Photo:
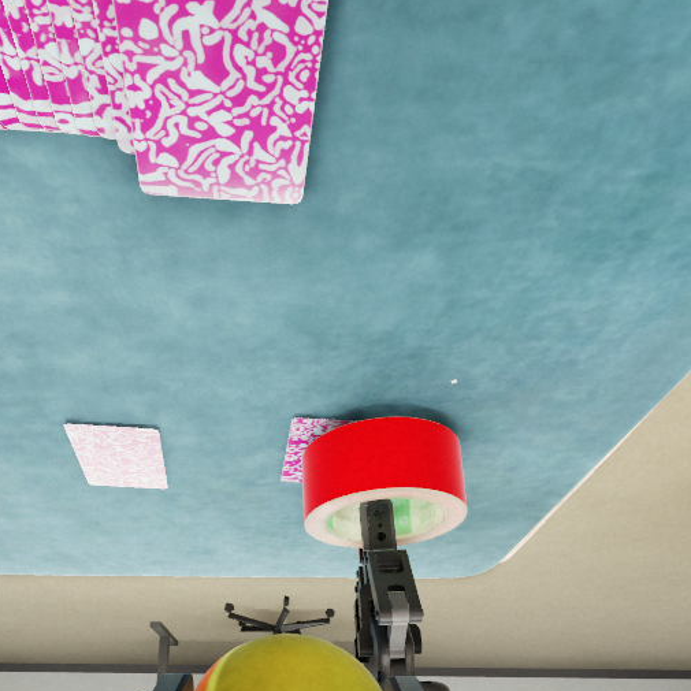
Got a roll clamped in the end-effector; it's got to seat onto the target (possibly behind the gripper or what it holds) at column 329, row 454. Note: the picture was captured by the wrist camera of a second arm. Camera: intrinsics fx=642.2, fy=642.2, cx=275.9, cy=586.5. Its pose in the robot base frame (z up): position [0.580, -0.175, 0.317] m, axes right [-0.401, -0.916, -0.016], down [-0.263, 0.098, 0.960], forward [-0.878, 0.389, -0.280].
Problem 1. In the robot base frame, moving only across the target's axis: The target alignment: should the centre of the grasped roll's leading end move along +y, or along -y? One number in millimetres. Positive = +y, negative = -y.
33

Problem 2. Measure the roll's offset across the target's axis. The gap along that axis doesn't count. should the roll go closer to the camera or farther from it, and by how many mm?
farther from the camera, 8 mm

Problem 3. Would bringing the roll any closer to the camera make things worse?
Yes

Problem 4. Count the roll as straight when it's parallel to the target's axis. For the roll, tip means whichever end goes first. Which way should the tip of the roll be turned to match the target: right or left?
Right

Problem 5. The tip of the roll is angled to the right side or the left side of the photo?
It is angled to the left side.

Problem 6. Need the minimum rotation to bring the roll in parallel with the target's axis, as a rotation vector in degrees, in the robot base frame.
[-2, 2, 0]

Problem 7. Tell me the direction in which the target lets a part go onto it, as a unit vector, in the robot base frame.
[0.00, 0.00, -1.00]

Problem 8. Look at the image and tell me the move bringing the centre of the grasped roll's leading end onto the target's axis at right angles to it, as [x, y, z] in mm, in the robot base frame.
[2.0, 33.2, 0.0]
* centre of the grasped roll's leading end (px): [379, 456]
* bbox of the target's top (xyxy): [281, 417, 387, 485]
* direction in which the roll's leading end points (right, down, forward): [-0.03, -0.96, 0.27]
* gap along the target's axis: 7 mm
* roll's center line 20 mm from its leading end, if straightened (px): [380, 485]
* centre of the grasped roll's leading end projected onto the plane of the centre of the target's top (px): [379, 447]
